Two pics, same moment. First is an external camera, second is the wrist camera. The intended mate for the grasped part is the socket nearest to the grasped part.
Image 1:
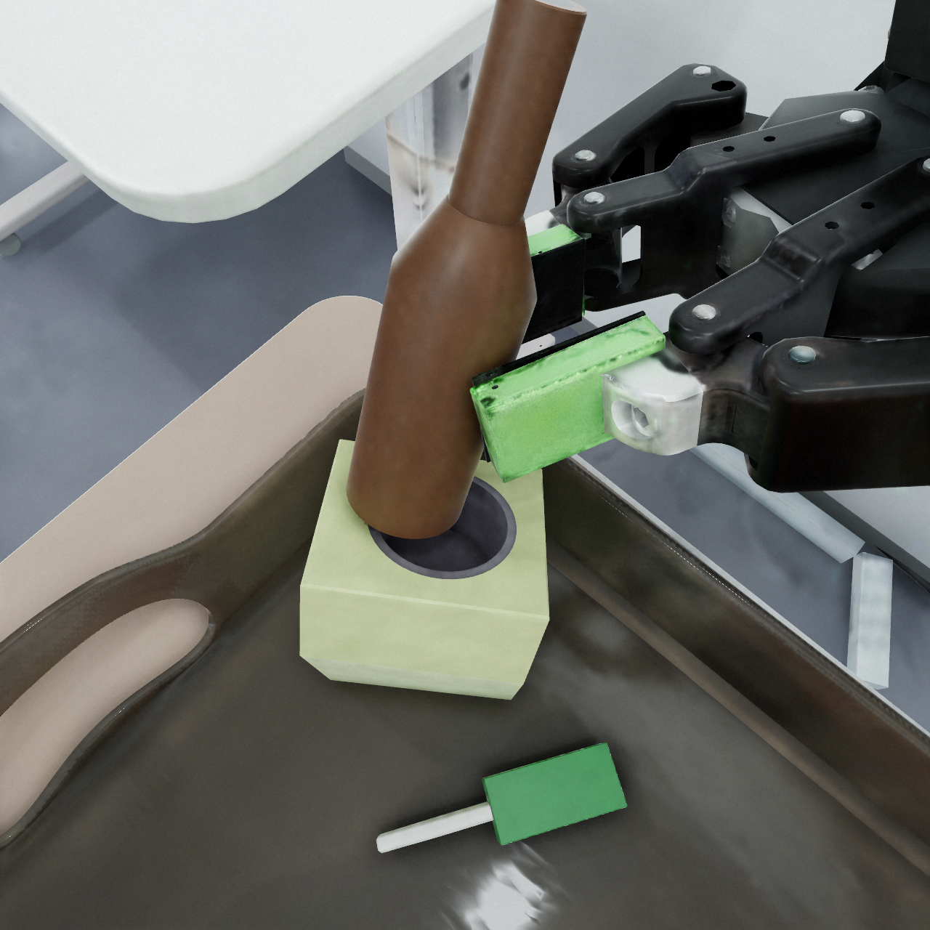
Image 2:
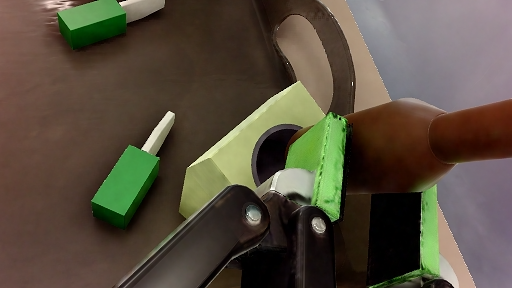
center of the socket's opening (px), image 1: (442, 519)
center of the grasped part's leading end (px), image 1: (404, 495)
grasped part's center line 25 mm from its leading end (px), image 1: (427, 414)
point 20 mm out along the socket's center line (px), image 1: (455, 456)
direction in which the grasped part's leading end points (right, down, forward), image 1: [-0.25, 0.73, 0.64]
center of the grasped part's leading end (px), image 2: (315, 160)
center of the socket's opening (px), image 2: (291, 167)
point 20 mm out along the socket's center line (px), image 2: (319, 159)
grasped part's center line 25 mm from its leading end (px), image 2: (350, 154)
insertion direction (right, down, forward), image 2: [-0.43, 0.19, 0.88]
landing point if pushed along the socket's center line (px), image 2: (313, 161)
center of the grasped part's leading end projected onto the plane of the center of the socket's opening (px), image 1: (404, 500)
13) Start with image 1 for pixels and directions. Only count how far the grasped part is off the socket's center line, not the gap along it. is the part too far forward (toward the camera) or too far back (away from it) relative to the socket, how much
too far back, 4.0 mm
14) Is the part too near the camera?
No
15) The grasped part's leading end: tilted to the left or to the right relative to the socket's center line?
left
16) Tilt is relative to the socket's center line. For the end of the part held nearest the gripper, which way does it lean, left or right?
right
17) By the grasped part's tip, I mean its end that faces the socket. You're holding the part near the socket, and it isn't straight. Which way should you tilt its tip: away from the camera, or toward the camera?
away
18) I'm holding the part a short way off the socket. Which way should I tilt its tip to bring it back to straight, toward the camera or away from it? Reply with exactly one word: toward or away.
away
